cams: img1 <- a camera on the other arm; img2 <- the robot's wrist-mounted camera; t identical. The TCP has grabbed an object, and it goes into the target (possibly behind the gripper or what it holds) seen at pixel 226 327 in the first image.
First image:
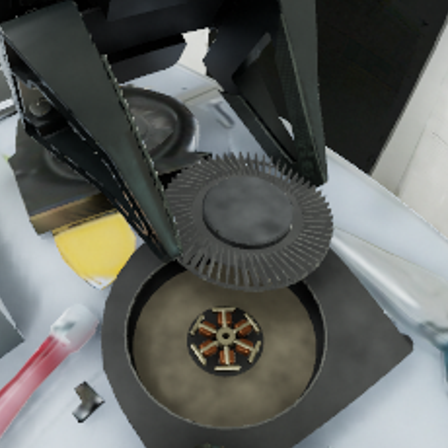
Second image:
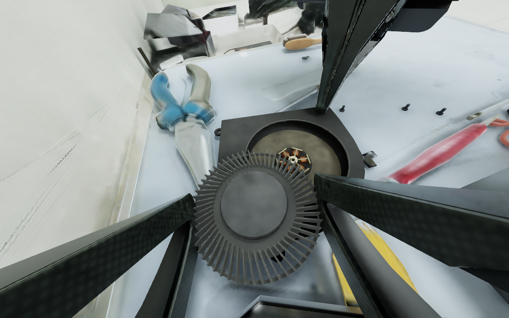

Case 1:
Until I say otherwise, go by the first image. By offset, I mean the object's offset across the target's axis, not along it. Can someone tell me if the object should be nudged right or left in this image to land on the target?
It should be nudged left.
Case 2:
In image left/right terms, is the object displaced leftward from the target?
No
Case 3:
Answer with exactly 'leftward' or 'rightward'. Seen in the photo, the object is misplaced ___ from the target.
rightward
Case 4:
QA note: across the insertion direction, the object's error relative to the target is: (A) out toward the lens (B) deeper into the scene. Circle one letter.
B
